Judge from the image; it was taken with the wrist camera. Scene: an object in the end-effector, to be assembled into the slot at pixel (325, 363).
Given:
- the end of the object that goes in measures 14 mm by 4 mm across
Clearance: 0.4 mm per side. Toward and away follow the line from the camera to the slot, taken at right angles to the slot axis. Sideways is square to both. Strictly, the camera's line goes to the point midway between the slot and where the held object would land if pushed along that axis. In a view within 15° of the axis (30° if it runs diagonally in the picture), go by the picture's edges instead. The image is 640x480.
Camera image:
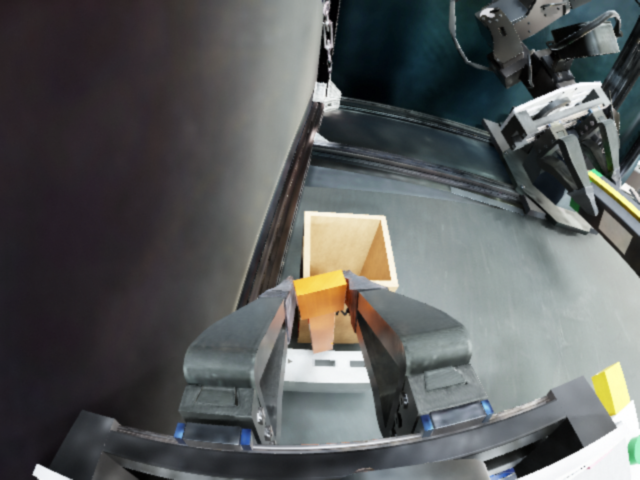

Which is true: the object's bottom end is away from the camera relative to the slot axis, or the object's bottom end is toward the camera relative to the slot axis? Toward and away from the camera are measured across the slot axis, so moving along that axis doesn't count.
Away
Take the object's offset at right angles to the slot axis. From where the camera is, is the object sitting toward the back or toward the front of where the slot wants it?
back
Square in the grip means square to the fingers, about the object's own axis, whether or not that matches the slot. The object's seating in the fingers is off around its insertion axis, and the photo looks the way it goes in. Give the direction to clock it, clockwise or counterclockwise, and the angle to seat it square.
clockwise, 12°
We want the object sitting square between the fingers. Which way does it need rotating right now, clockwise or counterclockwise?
It needs rotating clockwise, by 12°.
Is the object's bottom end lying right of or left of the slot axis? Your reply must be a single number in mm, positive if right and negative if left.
-5.4
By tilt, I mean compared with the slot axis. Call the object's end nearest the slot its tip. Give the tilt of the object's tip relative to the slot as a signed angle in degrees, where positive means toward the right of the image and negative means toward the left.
+6°
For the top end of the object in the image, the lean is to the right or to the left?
left
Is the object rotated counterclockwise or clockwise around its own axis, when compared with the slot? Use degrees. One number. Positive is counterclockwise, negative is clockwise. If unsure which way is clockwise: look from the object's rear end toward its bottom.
16
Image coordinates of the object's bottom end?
[322, 349]
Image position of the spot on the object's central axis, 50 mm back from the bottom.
[321, 322]
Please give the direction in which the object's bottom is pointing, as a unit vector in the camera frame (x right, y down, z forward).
[0.02, 0.62, 0.78]
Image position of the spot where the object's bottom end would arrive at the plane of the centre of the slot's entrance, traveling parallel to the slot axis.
[322, 350]
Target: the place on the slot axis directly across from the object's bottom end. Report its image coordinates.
[325, 361]
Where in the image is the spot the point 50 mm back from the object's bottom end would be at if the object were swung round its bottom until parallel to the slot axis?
[331, 323]
